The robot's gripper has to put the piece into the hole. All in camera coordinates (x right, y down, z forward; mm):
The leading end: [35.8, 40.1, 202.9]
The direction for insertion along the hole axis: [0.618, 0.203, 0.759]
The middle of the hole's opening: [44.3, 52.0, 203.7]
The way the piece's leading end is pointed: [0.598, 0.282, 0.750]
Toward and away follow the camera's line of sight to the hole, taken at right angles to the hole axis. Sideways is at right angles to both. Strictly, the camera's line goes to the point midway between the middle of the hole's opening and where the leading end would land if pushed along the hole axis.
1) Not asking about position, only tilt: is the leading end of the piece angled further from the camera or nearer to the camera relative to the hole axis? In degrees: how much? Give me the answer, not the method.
1° further

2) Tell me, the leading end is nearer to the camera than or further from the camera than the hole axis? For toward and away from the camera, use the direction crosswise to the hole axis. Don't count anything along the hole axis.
Further

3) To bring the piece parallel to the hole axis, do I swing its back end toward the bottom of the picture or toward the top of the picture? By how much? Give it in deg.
5° down

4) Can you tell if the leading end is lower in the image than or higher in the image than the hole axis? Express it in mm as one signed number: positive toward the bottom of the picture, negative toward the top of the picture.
-11
